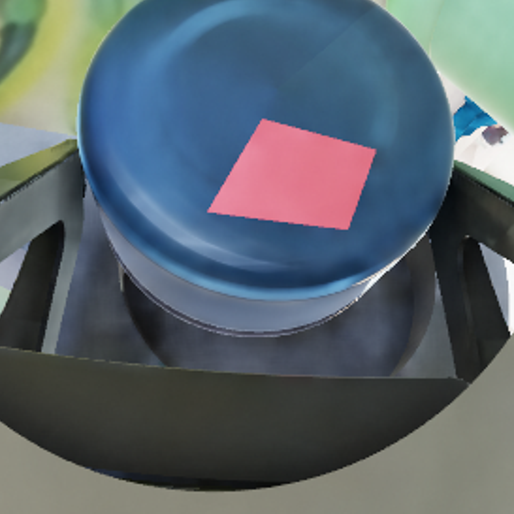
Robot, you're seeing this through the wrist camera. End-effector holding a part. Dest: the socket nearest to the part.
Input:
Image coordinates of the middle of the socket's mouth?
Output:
(283, 254)
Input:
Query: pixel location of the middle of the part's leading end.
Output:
(252, 187)
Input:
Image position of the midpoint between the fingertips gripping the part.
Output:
(264, 175)
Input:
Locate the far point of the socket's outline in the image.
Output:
(313, 134)
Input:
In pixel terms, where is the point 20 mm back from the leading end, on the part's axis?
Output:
(262, 145)
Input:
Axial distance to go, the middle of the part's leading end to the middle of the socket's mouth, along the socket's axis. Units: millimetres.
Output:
6.2 mm
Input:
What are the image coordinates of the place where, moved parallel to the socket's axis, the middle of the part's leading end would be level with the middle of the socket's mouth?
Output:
(249, 201)
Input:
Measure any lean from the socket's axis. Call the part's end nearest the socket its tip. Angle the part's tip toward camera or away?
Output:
toward
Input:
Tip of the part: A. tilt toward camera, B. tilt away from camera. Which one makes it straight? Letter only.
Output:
A
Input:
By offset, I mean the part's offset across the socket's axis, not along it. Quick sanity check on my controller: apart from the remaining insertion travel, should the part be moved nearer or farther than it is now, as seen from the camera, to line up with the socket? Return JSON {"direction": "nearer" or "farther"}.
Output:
{"direction": "nearer"}
